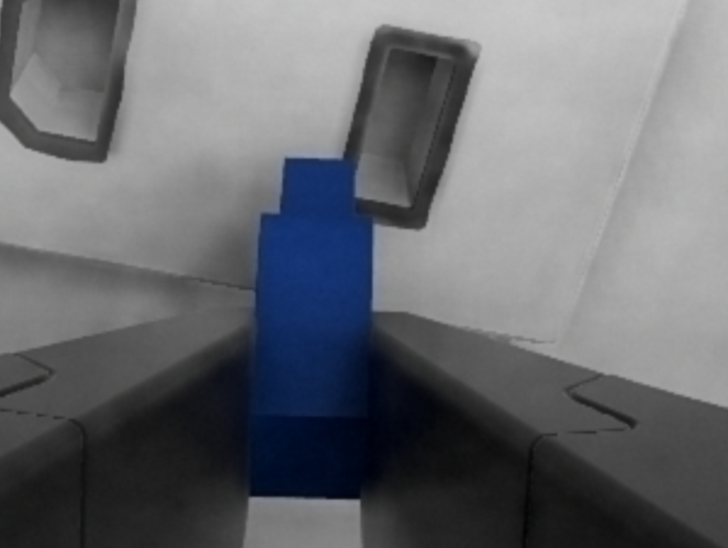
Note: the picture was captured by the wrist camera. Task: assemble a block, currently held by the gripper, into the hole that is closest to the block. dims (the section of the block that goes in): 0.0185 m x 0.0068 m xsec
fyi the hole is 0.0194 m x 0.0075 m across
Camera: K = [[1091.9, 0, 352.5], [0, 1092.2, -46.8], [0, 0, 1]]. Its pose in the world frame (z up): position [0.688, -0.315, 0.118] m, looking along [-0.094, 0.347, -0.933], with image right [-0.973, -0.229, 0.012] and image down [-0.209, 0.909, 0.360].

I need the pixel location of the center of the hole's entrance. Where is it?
(401, 131)
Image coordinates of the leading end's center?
(316, 231)
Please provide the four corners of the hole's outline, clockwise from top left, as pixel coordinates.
(389, 46), (458, 60), (413, 212), (347, 199)
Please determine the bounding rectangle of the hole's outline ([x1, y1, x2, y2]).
[347, 46, 458, 212]
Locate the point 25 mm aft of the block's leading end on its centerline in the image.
(307, 446)
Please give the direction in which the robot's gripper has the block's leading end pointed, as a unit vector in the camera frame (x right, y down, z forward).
[0.00, -0.46, 0.89]
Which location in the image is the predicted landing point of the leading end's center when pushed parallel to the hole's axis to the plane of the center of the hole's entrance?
(318, 172)
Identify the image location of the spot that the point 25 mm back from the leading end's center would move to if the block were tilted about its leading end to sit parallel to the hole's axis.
(310, 420)
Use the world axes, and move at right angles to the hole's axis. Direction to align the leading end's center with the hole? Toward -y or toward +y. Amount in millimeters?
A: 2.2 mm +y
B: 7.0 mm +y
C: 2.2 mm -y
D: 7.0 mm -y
D
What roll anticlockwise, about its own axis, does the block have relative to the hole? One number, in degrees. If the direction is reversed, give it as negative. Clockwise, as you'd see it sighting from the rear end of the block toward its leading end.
11
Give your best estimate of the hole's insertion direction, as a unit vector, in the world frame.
[0.00, 0.00, -1.00]
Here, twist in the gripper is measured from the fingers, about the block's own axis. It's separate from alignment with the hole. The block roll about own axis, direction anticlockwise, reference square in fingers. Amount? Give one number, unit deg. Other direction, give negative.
0
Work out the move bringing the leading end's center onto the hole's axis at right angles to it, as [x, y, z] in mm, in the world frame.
[-7.7, -7.0, 0.0]
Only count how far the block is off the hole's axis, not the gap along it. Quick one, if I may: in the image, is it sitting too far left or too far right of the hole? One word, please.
left
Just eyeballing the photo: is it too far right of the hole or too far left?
It's too far left.
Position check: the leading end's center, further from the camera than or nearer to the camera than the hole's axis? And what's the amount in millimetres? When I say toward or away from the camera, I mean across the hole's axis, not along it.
Further, 4.8 mm
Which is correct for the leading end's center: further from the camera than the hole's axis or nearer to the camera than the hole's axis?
Further
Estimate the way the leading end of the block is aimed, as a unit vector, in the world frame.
[0.02, -0.11, -0.99]
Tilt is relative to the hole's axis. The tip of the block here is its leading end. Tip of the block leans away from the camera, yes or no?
No
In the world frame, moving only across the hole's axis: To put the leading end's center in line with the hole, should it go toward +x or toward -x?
-x
